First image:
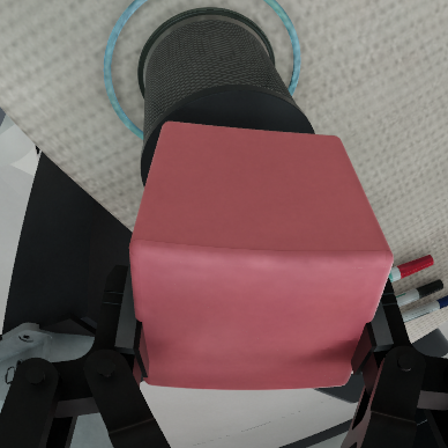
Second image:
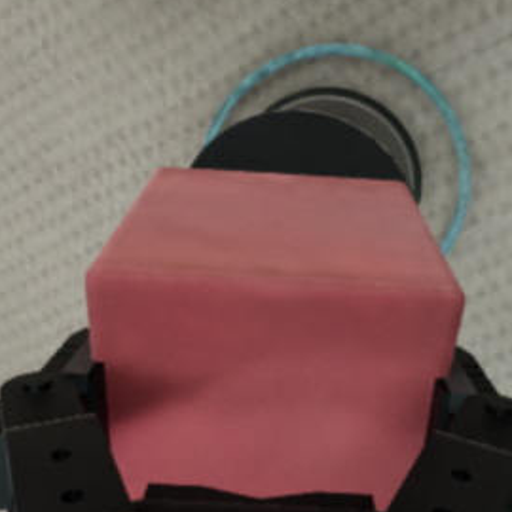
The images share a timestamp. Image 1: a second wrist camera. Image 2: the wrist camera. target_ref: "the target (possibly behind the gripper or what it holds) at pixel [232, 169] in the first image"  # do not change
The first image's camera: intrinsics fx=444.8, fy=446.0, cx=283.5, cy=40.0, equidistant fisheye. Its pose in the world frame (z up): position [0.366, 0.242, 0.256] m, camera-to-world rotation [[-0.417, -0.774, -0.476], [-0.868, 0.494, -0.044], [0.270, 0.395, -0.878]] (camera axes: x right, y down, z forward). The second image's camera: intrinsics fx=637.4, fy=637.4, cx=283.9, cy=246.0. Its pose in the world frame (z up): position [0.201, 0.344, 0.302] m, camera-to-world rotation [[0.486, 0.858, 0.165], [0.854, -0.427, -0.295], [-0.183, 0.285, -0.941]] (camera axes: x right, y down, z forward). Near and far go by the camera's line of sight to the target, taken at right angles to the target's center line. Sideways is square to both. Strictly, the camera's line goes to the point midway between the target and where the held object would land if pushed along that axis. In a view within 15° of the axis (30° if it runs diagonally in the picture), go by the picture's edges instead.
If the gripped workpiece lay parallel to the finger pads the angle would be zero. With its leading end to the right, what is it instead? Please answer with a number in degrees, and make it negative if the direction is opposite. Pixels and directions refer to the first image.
0
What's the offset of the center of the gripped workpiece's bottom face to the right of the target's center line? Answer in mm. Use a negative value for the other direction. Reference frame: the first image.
2.3
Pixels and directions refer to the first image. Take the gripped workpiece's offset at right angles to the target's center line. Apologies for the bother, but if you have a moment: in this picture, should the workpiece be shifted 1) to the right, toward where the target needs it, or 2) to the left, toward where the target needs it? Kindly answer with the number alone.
2
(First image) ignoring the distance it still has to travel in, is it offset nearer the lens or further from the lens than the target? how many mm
nearer the lens, 5.6 mm
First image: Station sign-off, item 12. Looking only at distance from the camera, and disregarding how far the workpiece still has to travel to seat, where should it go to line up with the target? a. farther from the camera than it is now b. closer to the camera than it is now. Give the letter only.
a
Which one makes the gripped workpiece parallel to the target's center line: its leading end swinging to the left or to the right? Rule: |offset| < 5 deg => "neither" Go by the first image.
left
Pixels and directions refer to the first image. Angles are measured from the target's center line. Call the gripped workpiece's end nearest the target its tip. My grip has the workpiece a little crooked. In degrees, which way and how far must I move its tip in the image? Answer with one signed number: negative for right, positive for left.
8°
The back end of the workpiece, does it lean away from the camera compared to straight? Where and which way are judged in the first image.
No
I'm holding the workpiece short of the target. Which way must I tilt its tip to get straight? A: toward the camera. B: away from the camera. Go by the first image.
A
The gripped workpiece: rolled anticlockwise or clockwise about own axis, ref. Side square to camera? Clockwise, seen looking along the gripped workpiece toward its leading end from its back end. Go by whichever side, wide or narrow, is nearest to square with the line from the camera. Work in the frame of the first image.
clockwise
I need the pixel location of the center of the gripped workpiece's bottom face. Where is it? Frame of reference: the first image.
[247, 202]
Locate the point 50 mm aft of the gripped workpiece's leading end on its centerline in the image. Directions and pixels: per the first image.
[254, 296]
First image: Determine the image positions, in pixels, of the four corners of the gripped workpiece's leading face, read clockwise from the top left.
[163, 118], [347, 134], [314, 264], [161, 255]
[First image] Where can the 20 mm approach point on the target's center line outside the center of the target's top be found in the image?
[240, 198]
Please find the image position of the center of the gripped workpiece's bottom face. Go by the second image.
[272, 283]
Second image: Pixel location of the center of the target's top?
[292, 237]
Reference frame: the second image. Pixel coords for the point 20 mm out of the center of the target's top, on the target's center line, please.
[281, 255]
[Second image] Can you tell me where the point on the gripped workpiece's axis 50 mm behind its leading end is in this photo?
[265, 381]
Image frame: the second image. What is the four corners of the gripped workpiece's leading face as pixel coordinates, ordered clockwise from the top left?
[158, 158], [407, 181], [371, 391], [155, 373]
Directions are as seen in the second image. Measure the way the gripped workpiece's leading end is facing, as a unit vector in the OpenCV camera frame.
[0.01, -0.39, 0.92]
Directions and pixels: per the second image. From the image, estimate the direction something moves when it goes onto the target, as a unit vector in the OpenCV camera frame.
[0.18, -0.28, 0.94]
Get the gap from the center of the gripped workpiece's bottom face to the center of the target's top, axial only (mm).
29.1 mm
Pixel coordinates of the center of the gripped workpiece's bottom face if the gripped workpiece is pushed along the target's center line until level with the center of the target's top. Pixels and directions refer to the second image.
[289, 254]
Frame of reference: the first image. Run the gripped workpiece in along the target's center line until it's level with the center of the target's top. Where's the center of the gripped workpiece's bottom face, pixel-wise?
[234, 159]
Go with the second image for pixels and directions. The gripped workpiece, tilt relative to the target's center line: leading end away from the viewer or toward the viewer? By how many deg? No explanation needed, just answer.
0 deg
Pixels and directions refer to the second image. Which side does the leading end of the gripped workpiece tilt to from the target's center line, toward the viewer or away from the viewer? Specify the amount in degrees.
0 deg
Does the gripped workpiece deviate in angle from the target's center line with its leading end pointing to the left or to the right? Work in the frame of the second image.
left
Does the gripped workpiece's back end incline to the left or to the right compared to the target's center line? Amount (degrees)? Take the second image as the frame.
right, 12 deg
